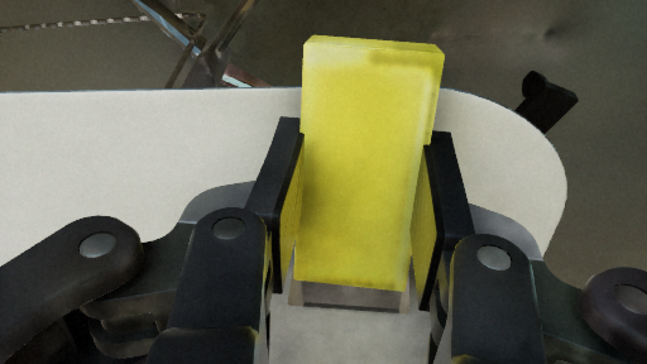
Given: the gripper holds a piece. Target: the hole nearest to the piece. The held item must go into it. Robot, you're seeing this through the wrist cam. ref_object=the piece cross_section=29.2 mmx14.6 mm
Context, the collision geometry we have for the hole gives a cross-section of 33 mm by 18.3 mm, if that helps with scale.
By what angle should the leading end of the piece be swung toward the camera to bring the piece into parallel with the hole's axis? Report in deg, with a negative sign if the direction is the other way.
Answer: -23
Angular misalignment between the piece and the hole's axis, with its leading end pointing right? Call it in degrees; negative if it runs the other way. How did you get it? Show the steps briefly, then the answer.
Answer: Leading end at x=350, y=270
50 mm back along its center line: x=368, y=89
If it were straight, that would be at x=351, y=132
The difference has a component of 18.8 px right
At about 4.74 px/mm, that's 18.8 / 4.74 = 4.0 mm
Its rear end leans asin(4.0 / 50) = 5° that way, so its leading end points left
Final answer: -5
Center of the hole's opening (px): x=349, y=279
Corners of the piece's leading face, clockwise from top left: x=301, y=250, x=401, y=261, x=405, y=293, x=293, y=280
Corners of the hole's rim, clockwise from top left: x=296, y=249, x=408, y=256, x=410, y=314, x=287, y=305
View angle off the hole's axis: 31 degrees
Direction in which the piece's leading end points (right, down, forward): [-0.06, 0.91, 0.42]
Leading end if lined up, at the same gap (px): x=349, y=271
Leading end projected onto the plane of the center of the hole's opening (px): x=350, y=279
